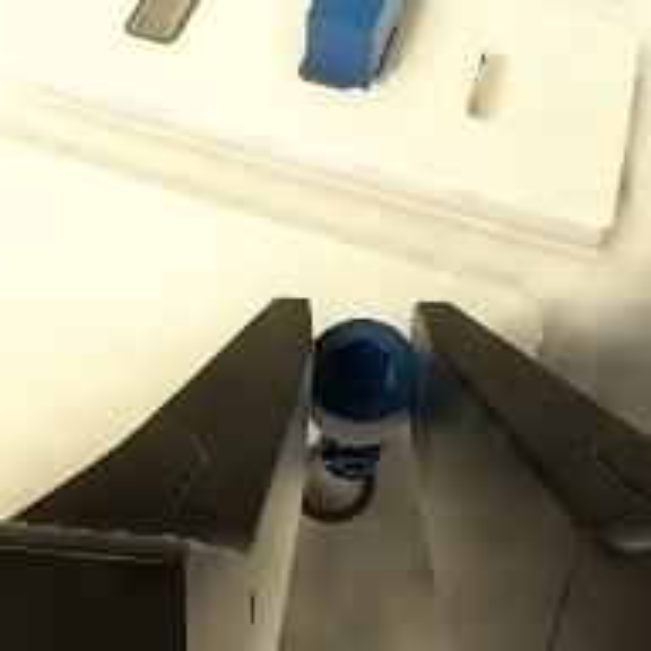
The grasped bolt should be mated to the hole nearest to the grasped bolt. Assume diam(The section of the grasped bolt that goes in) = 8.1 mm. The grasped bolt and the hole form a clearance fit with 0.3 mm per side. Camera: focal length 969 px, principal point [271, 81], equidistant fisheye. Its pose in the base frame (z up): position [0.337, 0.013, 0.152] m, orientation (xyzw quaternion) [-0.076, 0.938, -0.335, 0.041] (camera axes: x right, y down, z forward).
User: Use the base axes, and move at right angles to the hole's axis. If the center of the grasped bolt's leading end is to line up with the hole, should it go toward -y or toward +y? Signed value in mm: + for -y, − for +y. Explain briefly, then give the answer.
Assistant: Move to the right ≈ -1.9 mm, along [-1.00, -0.01, 0.00]
Move further from the camera ≈ -1.5 mm, along [0.01, -1.00, 0.00]
y: -1.9 × -0.01 + -1.5 × -1.0 = 1.5 mm
So: -1.5

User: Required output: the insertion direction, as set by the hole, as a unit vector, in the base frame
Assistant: [0.00, 0.00, -1.00]

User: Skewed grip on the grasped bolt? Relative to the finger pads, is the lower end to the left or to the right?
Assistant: right

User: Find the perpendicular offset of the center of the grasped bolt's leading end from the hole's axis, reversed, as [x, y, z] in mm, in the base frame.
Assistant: [1.9, 1.5, 0.0]

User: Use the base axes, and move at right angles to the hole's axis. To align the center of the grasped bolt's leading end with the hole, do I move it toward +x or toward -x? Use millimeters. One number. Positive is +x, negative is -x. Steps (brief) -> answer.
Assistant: Move to the right ≈ -1.9 mm, along [-1.00, -0.01, 0.00]
Move further from the camera ≈ -1.5 mm, along [0.01, -1.00, 0.00]
x: -1.9 × -1.0 + -1.5 × 0.01 = 1.9 mm
So: 1.9

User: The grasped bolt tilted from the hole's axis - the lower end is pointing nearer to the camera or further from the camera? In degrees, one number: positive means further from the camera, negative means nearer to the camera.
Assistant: -1

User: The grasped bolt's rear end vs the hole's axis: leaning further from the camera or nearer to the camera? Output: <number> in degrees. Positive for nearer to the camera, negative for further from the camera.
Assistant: -1

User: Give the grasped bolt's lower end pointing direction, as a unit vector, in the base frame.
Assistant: [0.00, 0.02, -1.00]
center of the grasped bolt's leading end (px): [350, 451]
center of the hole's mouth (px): [331, 481]
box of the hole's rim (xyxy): [300, 453, 362, 510]
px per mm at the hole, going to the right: 7.0
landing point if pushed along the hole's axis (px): [346, 473]
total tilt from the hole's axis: 1°
